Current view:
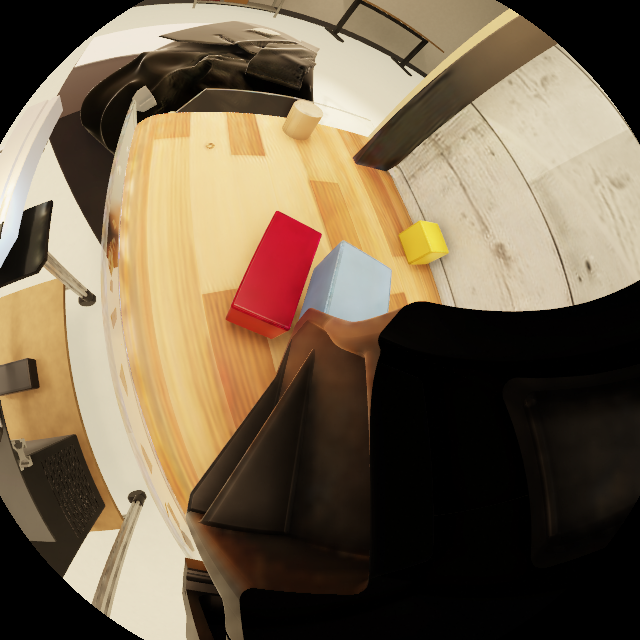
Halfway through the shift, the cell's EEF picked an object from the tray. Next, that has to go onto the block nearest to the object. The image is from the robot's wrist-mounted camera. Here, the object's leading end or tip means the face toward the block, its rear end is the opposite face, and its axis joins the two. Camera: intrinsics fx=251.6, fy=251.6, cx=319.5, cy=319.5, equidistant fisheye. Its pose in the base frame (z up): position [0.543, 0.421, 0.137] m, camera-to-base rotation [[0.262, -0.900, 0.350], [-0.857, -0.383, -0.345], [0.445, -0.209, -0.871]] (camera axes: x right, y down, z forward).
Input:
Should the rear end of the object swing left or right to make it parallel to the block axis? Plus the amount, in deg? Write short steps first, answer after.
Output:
Leading end at (323, 333)
20 mm back along its center line: (348, 320)
If it were straight, that would be at (347, 324)
The difference has a component of 1.1 px right
At about 2.16 px/mm, that's 1.1 / 2.16 = 0.5 mm
Its rear end leans asin(0.5 / 20) = 1° that way, so its leading end points left
Answer: Left, 1 deg
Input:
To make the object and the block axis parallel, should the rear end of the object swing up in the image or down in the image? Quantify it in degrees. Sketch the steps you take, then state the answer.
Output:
Leading end at (323, 333)
20 mm back along its center line: (348, 320)
If it were straight, that would be at (347, 324)
The difference has a component of 4.6 px up in the image
At about 2.49 px/mm, that's 4.6 / 2.49 = 1.8 mm
Its rear end leans asin(1.8 / 20) = 5° that way, so its leading end points down in the image
Answer: Down, 5 deg
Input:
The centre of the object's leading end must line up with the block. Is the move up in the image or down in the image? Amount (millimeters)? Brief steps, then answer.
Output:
Leading end at (323, 333), block at (282, 263)
Gap along the axis ≈ 6.1 mm
Pushed straight on, it lands at (318, 335)
Its miss has a component of 66.3 px down in the image
Scale that way ≈ 1.98 px/mm
Offset = 66.3 / 1.98 = 33.5 mm
Answer: Up, 33.5 mm
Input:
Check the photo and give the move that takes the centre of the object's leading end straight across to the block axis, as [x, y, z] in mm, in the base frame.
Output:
[26.4, 28.6, 0.0]
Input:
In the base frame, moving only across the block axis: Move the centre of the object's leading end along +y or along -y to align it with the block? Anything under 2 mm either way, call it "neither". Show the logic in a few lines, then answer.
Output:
Move right ≈ -19.6 mm, along [0.29, -0.96, 0.00]
Move down in the image ≈ -33.6 mm, along [-0.96, -0.29, 0.00]
y: -19.6 × -0.96 + -33.6 × -0.29 = 28.6 mm
Answer: +y
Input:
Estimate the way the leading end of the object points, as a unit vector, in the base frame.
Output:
[-0.10, 0.00, -1.00]
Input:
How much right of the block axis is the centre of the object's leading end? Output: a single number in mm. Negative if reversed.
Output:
19.6
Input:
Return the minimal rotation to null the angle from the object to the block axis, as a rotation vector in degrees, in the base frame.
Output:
[0, -5, 0]
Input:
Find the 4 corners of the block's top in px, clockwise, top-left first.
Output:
(276, 208), (323, 233), (290, 331), (229, 306)
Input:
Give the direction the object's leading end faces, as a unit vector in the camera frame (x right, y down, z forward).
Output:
[-0.47, 0.30, 0.83]
